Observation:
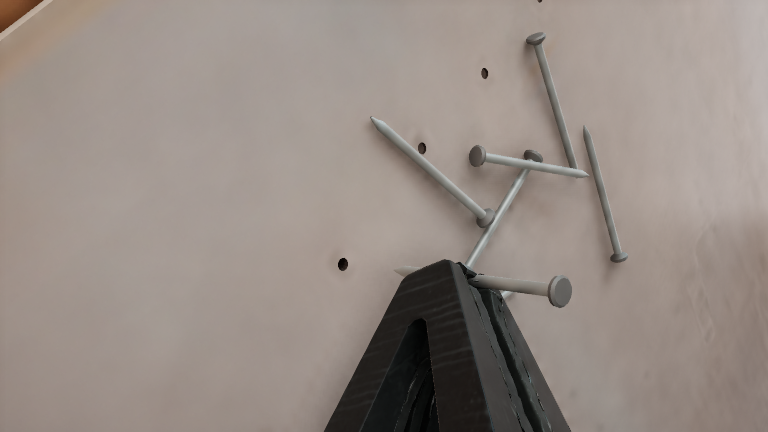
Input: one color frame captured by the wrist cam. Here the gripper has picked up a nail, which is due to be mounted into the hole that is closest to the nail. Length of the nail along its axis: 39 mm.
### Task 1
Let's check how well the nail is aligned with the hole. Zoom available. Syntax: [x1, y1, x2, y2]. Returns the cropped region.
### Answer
[290, 150, 520, 380]
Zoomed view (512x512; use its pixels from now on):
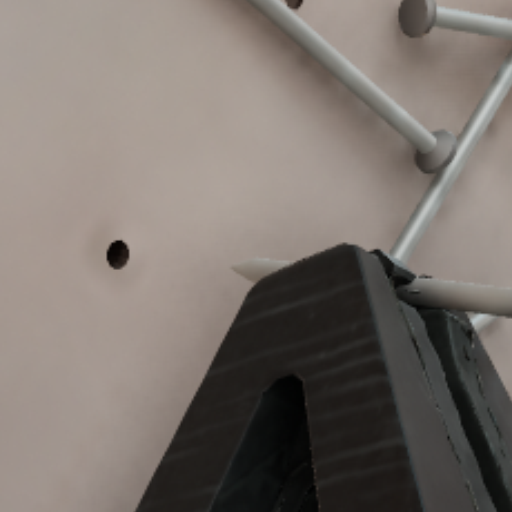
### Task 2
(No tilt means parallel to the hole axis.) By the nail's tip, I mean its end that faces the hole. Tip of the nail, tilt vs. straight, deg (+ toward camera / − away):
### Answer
-4.7°
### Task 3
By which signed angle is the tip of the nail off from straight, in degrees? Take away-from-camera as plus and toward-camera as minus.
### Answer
+4.7°
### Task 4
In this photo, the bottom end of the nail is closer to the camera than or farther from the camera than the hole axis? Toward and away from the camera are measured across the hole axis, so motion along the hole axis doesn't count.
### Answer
Farther
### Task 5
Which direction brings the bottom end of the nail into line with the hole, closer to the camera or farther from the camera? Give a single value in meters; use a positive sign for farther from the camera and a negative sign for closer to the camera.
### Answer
-0.006
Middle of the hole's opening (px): (118, 254)
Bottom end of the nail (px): (232, 267)
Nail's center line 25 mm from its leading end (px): (455, 295)
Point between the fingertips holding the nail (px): (351, 303)
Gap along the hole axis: 0.007 m
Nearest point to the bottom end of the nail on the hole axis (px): (174, 261)
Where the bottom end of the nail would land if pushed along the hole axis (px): (175, 260)
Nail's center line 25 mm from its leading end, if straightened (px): (474, 295)
